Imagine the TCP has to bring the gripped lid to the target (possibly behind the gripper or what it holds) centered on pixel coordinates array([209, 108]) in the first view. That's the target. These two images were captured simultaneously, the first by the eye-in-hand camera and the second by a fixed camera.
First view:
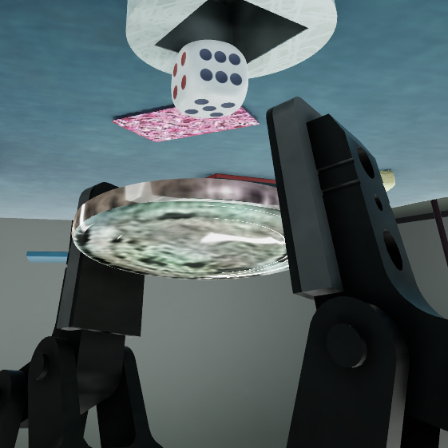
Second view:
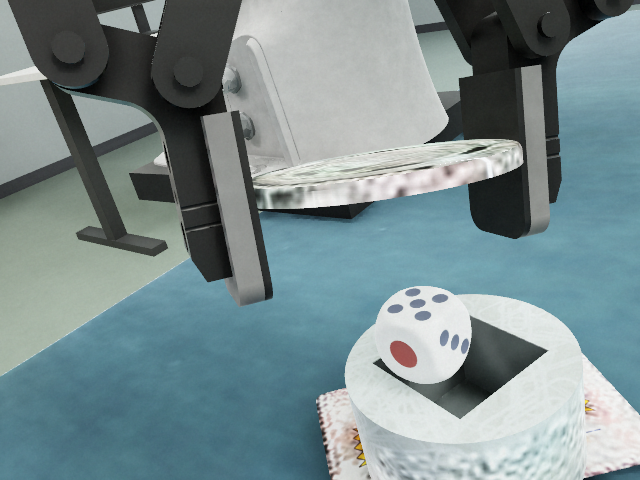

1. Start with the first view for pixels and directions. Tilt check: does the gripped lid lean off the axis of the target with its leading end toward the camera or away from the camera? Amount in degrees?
away, 14°
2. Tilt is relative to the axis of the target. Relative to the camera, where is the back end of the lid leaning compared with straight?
Toward the camera
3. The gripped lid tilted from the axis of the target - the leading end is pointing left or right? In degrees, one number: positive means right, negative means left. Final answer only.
1
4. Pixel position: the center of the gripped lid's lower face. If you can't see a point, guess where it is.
(199, 232)
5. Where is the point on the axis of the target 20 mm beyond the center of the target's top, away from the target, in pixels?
(211, 181)
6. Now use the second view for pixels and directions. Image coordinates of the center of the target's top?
(417, 303)
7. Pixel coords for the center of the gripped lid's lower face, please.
(378, 178)
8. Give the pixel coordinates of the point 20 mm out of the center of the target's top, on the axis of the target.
(403, 228)
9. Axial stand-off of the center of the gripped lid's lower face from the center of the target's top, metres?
0.032 m
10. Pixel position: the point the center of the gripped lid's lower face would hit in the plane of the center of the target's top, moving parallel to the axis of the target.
(403, 302)
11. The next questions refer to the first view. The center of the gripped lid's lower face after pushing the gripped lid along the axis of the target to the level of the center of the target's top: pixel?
(196, 108)
